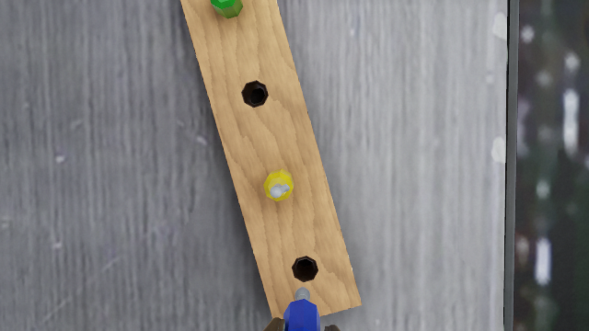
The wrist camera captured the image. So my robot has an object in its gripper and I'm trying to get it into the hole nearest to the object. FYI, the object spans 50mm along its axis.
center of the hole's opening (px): (305, 269)
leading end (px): (302, 288)
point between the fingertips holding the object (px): (301, 317)
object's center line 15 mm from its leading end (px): (302, 311)
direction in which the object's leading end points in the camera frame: [0.03, -0.20, 0.98]
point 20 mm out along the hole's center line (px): (305, 284)
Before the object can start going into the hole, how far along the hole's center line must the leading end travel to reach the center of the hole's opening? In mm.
Hard to tell from nearly end-on: probably 21 to 42 mm. A look from the side would settle it.
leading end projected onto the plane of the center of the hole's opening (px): (302, 263)
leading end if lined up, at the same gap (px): (305, 295)
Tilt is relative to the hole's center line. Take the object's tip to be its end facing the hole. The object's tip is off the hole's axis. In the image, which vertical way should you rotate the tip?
Down
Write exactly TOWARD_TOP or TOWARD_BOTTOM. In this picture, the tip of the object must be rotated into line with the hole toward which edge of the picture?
TOWARD_BOTTOM
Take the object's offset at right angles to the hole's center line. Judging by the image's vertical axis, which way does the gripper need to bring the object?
Down
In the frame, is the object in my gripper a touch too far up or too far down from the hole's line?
up
